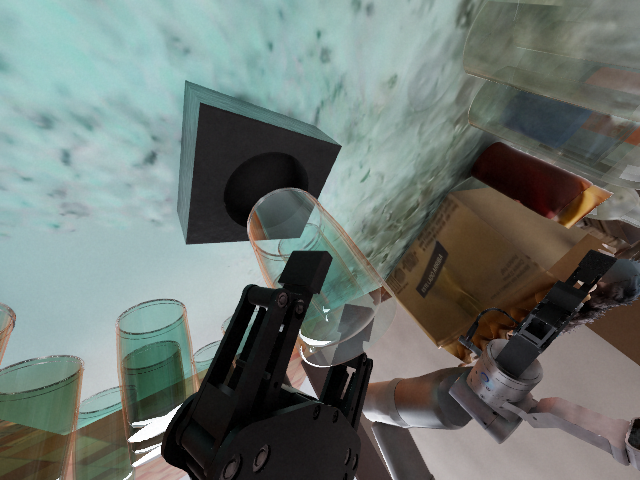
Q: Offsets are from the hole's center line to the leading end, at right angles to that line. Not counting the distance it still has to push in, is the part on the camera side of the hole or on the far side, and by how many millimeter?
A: On the far side, 26 mm.

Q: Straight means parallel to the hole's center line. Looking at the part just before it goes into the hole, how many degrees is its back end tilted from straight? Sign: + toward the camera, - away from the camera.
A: +17°

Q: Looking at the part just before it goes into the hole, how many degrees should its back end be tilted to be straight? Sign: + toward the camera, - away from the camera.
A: -17°
